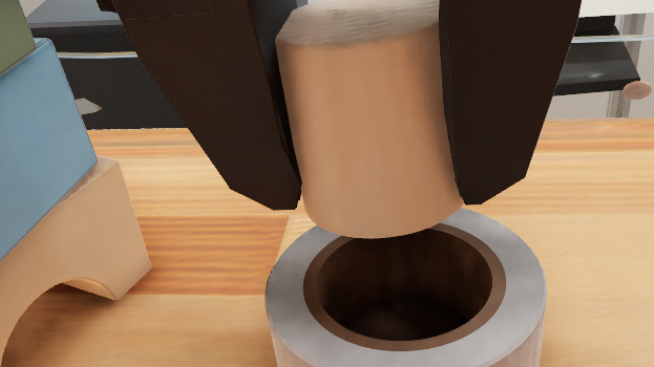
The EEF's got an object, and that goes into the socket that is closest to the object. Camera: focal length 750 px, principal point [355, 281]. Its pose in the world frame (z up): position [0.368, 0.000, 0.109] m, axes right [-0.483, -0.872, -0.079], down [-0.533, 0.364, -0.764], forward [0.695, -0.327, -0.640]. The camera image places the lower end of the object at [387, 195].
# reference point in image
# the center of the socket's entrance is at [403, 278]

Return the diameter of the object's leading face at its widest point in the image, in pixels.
166 px
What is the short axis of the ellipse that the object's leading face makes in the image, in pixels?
79 px
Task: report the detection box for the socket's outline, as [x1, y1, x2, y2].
[316, 227, 492, 340]
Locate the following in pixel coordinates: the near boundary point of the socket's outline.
[407, 340]
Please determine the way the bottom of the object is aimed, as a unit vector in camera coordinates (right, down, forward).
[0.14, 0.81, 0.56]
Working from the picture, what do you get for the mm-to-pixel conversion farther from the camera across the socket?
3.7
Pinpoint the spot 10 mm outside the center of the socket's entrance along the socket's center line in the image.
[400, 231]
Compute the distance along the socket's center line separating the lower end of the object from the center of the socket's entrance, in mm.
11.6 mm
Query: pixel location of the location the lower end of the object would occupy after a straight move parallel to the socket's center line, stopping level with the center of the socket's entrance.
[390, 249]
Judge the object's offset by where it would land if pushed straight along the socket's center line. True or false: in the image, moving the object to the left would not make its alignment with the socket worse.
False
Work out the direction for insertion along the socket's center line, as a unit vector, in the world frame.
[0.00, 0.00, -1.00]
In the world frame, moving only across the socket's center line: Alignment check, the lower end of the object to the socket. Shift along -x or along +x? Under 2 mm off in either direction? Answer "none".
-x
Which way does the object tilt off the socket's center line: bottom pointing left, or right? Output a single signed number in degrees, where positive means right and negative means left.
+4
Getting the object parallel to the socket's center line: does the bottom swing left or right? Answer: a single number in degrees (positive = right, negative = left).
-4
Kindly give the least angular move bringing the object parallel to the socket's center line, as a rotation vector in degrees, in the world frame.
[1, -6, 0]
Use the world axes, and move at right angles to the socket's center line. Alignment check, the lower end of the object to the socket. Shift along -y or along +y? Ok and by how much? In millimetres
+y, 2.4 mm
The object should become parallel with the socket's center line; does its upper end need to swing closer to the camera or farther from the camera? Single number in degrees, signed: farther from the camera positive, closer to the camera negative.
-5
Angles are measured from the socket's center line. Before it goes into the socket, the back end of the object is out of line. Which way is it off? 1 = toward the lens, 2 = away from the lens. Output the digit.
2
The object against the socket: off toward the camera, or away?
away
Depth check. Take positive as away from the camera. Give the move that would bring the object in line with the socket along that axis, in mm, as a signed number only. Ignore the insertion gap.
-8.4
